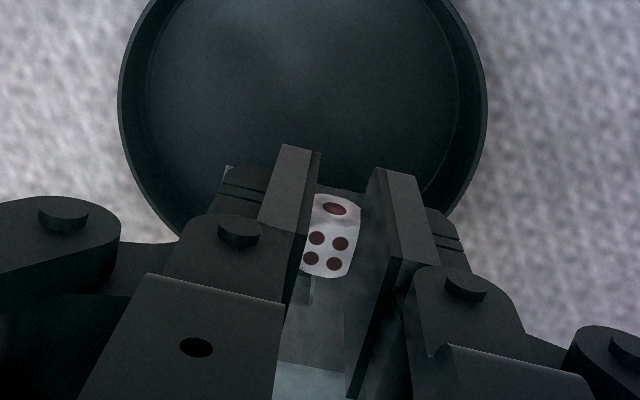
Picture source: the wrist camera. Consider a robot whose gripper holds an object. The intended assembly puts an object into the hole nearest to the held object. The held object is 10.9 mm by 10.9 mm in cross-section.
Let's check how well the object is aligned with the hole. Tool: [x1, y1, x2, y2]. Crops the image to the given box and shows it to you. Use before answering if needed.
[200, 140, 430, 370]
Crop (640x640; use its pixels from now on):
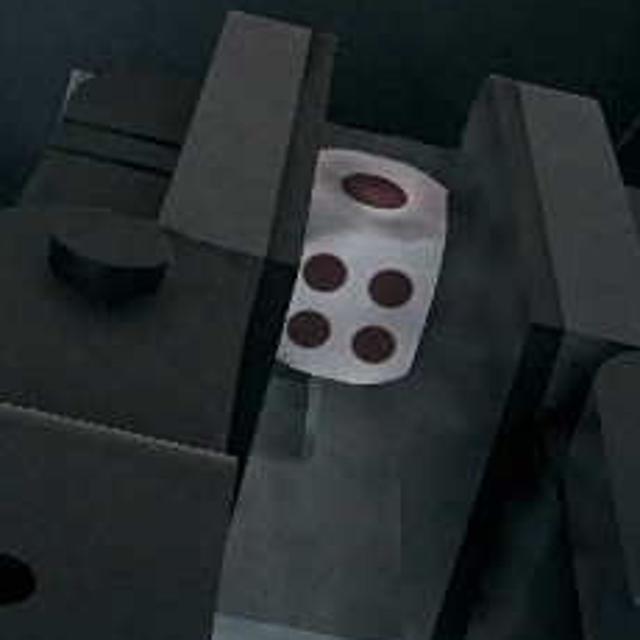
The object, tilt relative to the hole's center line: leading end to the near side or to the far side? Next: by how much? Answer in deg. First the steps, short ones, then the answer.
If it were straight, the object would be seen about 45° from end-on
It's seen about 59° from end-on
Its back end leans 59 - 45 = 14° to the far side, so its leading end points to the near side
Final answer: 14° to the near side
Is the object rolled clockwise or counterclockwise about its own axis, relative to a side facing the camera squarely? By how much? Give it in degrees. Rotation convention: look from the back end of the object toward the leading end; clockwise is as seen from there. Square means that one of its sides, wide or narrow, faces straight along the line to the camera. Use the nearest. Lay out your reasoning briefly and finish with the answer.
Across its leading end, its midline runs from [249, 316] to [413, 355]
Square to the camera, that would run from [250, 311] to [412, 360]
So it's rolled about 6° counterclockwise
Final answer: 6° counterclockwise
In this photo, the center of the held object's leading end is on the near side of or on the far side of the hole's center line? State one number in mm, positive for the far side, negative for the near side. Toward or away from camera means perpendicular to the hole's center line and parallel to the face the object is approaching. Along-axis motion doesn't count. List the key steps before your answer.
Leading end at [331, 336], hole at [225, 369]
Gap along the axis ≈ 3.5 mm
Pushed straight in, it lands at [320, 372]
Its miss has a component of 22.8 px to the far side
Scale that way ≈ 11.19 px/mm
Offset = 22.8 / 11.19 = 2.0 mm
Final answer: 2.0
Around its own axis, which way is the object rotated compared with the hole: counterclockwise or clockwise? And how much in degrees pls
1° clockwise
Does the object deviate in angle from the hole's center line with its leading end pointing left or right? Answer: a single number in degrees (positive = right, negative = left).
-1
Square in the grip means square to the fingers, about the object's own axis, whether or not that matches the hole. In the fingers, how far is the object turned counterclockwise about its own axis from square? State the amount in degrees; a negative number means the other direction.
1
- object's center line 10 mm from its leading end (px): [370, 204]
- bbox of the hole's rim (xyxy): [112, 282, 329, 463]
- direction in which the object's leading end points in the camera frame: [-0.24, 0.86, 0.45]
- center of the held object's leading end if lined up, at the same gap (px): [234, 333]
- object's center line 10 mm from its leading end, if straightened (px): [363, 225]
